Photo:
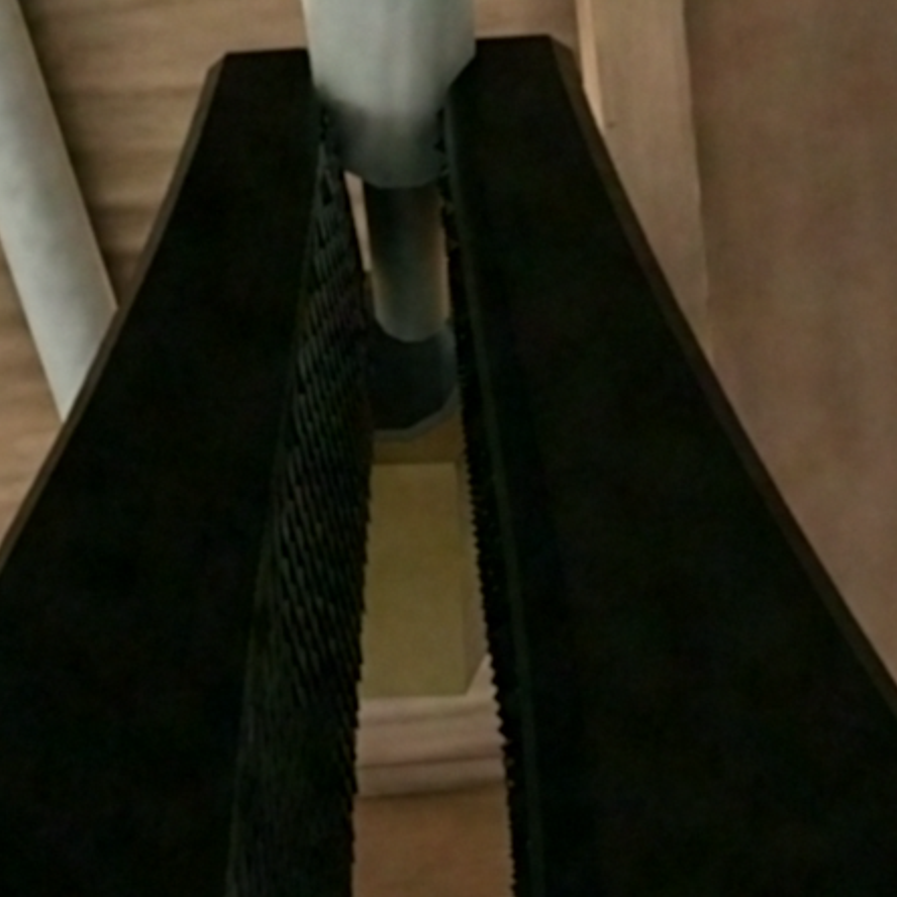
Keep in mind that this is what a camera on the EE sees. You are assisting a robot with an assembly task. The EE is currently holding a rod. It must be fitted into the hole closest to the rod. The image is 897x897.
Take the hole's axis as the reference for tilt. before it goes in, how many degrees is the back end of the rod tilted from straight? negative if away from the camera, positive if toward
+6°
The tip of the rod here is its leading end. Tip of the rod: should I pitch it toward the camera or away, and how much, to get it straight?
Toward, 6°
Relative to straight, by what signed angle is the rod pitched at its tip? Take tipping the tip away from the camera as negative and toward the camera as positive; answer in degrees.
-6°
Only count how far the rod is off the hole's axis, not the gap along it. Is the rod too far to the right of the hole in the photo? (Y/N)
Y
